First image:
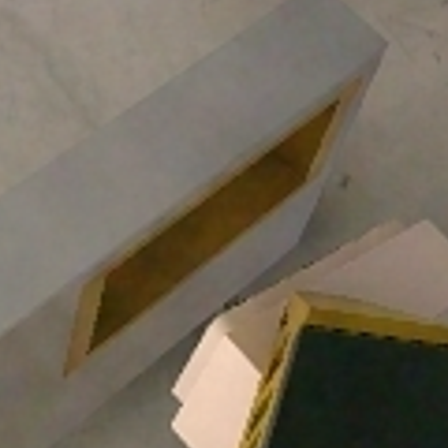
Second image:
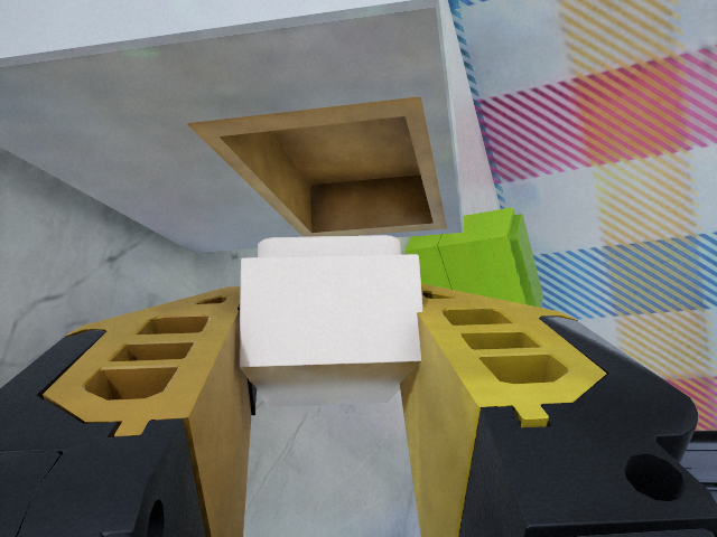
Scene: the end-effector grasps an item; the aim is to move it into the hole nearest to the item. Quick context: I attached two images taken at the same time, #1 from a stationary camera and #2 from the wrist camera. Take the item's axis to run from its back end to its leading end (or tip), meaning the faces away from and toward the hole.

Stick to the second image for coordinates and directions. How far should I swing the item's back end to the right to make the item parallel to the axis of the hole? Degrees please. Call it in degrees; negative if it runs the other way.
-1
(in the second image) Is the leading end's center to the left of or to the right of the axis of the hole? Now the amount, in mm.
left, 4.9 mm
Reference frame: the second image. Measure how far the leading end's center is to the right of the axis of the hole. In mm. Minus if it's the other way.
-4.9
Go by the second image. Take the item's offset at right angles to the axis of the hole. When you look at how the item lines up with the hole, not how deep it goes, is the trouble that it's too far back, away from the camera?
Yes
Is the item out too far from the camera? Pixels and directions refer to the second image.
Yes
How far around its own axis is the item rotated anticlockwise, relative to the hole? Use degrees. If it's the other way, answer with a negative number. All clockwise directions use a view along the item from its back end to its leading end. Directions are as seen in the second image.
-14
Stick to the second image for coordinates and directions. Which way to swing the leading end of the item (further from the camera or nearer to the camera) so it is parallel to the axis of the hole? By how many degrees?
nearer, 5 deg
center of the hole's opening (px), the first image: [216, 223]
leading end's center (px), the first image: [288, 301]
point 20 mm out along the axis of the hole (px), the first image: [284, 289]
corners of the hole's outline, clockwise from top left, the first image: [106, 274], [342, 95], [303, 183], [86, 355]
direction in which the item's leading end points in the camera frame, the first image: [-0.67, -0.70, 0.25]
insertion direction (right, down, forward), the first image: [-0.72, -0.67, 0.18]
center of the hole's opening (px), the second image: [347, 188]
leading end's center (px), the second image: [327, 281]
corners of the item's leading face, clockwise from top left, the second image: [256, 237], [402, 234], [375, 312], [276, 314]
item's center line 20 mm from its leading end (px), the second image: [330, 370]
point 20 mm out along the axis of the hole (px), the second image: [349, 273]
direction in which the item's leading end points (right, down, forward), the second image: [-0.04, -0.95, 0.31]
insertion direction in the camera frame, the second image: [-0.03, -0.97, 0.22]
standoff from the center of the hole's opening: 21.2 mm
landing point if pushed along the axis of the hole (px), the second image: [326, 192]
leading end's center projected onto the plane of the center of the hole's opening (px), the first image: [217, 232]
